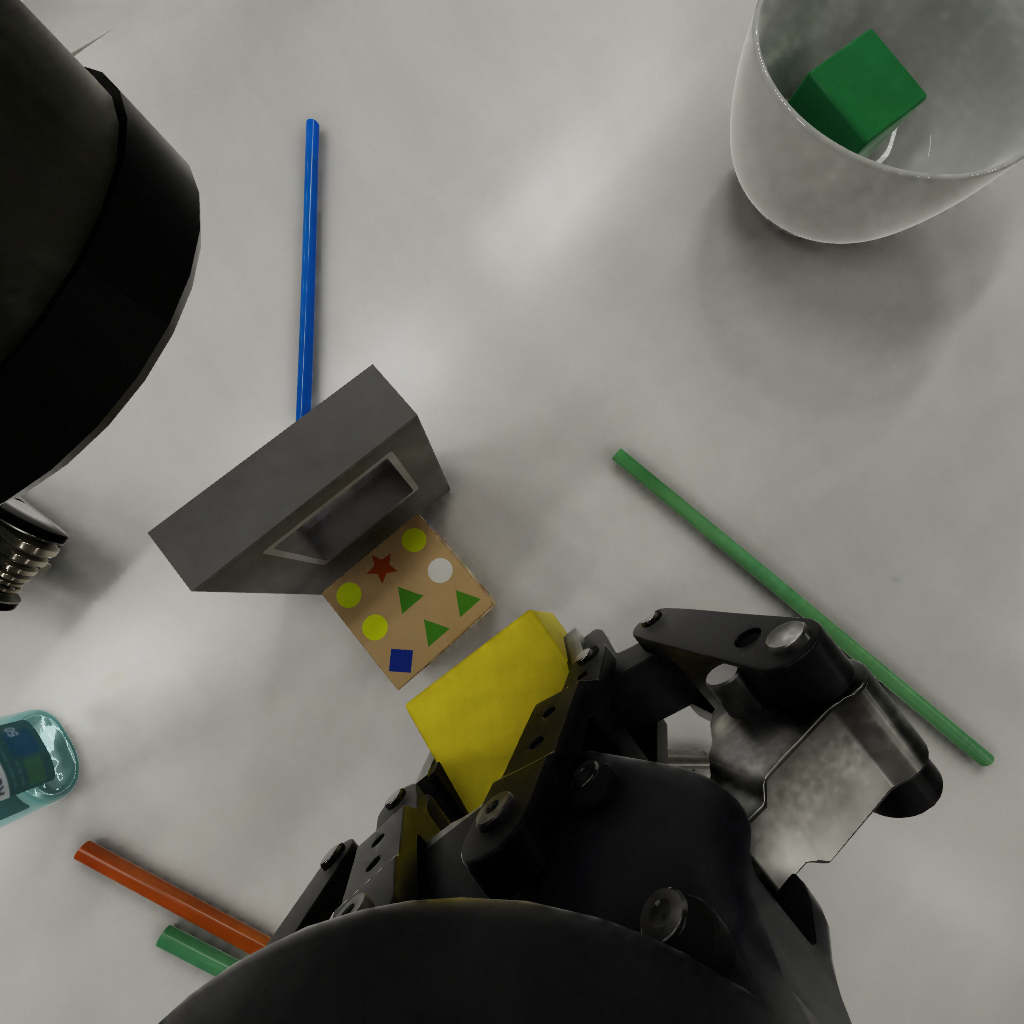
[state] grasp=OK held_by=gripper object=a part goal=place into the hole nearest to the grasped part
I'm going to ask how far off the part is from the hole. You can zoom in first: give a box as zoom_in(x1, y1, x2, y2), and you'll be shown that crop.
zoom_in(150, 310, 630, 790)
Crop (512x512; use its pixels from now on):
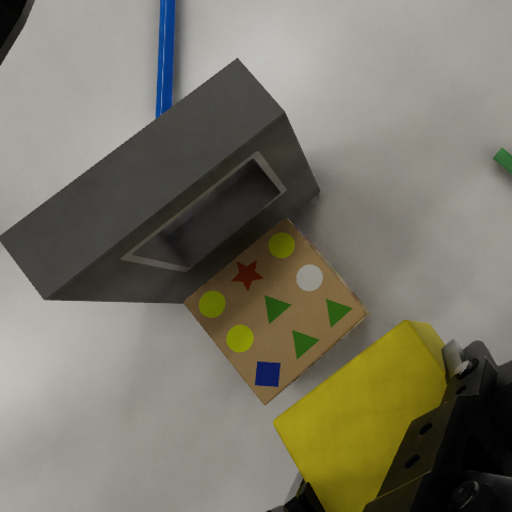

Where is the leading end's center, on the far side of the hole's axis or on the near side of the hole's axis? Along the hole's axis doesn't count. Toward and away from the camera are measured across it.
near side

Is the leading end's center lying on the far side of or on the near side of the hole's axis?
near side

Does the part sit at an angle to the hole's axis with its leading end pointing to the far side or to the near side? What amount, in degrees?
far side, 10°

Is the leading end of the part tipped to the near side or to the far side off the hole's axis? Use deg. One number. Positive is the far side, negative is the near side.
10

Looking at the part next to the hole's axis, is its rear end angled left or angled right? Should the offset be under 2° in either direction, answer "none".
left

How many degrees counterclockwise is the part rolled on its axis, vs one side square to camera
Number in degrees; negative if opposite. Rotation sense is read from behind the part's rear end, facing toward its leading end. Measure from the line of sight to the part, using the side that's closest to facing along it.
14

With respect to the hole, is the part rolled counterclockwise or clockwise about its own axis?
counterclockwise
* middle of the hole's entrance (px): [217, 218]
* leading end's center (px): [360, 364]
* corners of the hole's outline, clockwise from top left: [130, 254], [253, 157], [281, 192], [188, 267]
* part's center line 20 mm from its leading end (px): [395, 417]
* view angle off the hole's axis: 71°
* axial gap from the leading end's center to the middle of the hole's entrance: 76 mm
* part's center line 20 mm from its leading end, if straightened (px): [400, 412]
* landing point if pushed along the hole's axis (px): [220, 196]
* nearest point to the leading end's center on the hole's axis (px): [345, 374]
